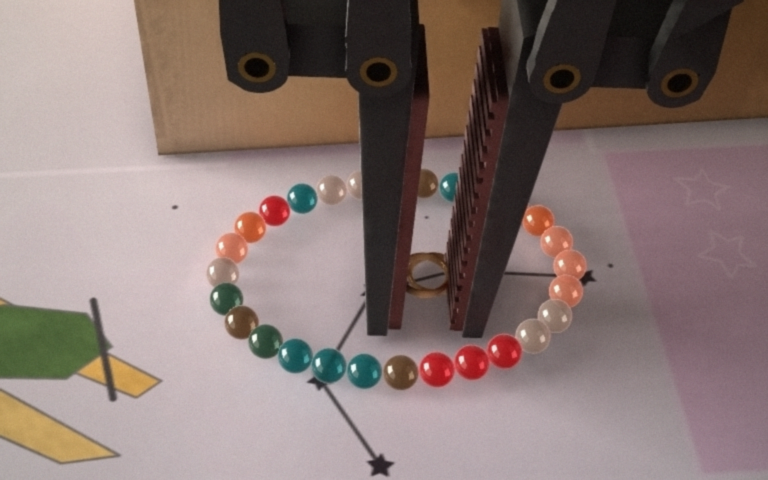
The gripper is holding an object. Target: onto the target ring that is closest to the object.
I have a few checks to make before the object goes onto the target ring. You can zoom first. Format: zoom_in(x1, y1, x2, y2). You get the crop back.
zoom_in(370, 230, 490, 350)
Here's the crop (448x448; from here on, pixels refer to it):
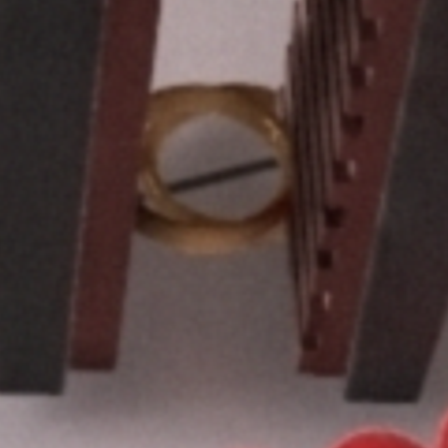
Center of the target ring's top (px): (233, 148)
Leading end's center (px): (204, 177)
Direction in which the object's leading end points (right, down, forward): [-0.06, 0.66, 0.75]
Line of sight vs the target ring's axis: 40°
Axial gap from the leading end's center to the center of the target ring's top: 1.6 mm
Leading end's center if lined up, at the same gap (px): (233, 132)
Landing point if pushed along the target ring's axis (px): (203, 193)

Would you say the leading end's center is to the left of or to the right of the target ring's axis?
Left

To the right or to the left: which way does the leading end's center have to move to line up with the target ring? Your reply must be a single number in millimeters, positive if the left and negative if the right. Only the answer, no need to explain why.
-1.7

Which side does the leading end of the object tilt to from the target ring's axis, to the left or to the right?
Left

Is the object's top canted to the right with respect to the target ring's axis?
Yes

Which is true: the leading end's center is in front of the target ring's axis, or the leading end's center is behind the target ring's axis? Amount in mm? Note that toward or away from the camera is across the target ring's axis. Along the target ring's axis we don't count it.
3.8 mm in front

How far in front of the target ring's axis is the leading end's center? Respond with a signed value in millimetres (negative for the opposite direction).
+3.8
